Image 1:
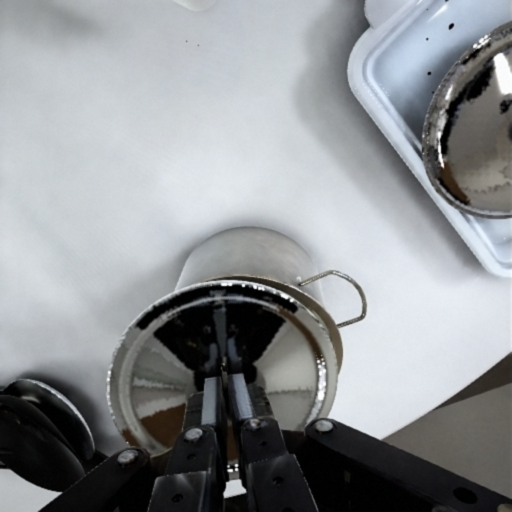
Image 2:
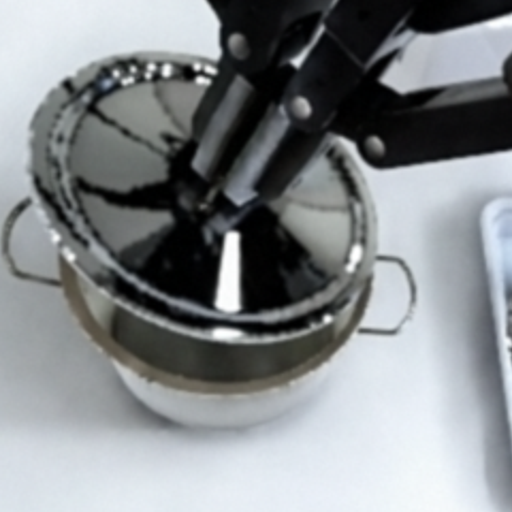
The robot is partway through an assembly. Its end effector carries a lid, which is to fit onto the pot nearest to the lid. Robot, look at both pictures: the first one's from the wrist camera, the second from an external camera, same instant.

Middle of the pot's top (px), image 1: (244, 359)
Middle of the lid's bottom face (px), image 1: (226, 386)
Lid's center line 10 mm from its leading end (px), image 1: (227, 401)
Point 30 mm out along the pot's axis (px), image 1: (240, 408)
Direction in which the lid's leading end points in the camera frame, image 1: [-0.12, -0.28, 0.95]
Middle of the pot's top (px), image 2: (229, 255)
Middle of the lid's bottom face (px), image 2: (227, 192)
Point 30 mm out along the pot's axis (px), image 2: (230, 206)
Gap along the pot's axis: 24 mm
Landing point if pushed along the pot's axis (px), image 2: (227, 232)
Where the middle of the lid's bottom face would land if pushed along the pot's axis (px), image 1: (230, 349)
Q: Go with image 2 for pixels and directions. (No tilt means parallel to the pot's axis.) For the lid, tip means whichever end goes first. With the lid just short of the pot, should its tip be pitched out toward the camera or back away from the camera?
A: Back away from the camera
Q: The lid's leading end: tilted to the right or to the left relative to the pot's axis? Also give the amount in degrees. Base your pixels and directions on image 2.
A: 14° left
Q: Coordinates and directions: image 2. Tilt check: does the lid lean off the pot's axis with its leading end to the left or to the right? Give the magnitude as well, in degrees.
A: 14° left
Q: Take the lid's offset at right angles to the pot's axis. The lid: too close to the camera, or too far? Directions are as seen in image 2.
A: Too far
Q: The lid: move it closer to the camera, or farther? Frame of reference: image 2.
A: Closer
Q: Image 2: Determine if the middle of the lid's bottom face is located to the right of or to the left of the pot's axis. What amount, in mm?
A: 1 mm left
